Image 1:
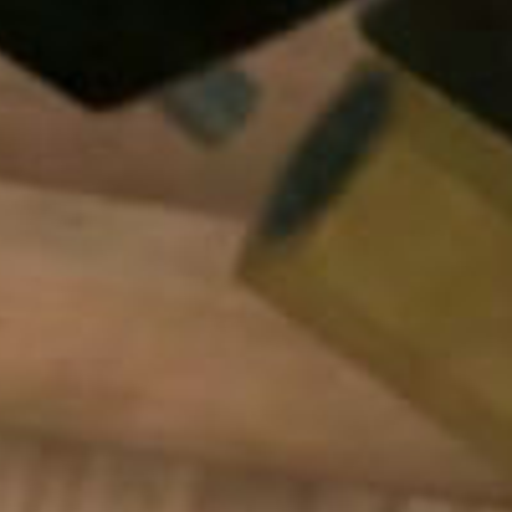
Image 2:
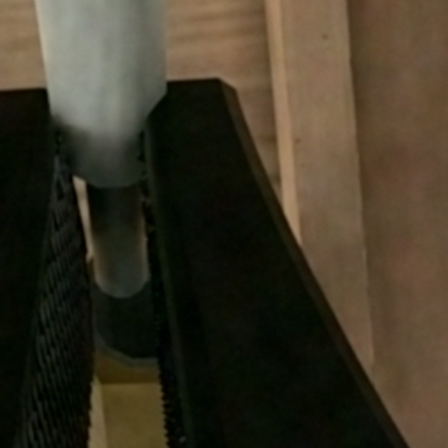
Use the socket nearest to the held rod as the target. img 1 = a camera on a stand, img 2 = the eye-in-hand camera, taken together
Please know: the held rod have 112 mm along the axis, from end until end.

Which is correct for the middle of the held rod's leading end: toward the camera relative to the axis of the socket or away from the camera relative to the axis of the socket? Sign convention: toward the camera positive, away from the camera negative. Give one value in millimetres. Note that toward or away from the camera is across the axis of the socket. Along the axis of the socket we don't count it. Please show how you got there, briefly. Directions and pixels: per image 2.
Image 2: leading end at [121, 275], socket at [145, 309]
Image 1: leading end at [232, 118], socket at [327, 155]
Let g be the gap along the axis, d the offset away from image 2's camera, and s the offset to the right in image 2
s ≈ -2.0 mm
In image 2 it looks 3.1 mm out along the axis: 0.5 g + 0.86 d + 0.02 s = 3.1
In image 1 it looks 5.3 mm out along the axis: 0.96 g + 0.17 d + 0.22 s = 5.3
Solving: g = 5.9 mm, d = 0.2 mm
Answer: -0.2
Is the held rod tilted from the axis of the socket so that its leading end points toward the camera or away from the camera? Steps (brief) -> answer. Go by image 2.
If it were straight, the held rod would be seen about 32° from end-on
It's seen about 26° from end-on
Its back end leans 32 - 26 = 6° toward the camera, so its leading end points away from the camera
Answer: away
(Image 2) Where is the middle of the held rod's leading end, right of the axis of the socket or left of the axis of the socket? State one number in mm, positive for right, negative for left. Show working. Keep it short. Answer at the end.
Leading end at [121, 275], socket at [145, 309]
Gap along the axis ≈ 6.0 mm
Pushed straight in, it lands at [124, 309]
Its miss has a component of 21.5 px left
Scale that way ≈ 10.61 px/mm
Offset = 21.5 / 10.61 = 2.0 mm
Answer: -2.0
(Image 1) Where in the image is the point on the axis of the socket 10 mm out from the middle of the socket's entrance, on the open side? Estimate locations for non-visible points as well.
[184, 51]
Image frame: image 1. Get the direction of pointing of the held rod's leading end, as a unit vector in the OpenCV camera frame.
[0.71, 0.61, 0.34]
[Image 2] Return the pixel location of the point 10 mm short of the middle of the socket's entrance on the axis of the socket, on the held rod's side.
[142, 250]
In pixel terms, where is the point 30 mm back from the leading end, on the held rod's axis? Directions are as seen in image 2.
[107, 79]
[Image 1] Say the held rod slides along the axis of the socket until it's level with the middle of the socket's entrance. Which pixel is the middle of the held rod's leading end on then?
[318, 180]
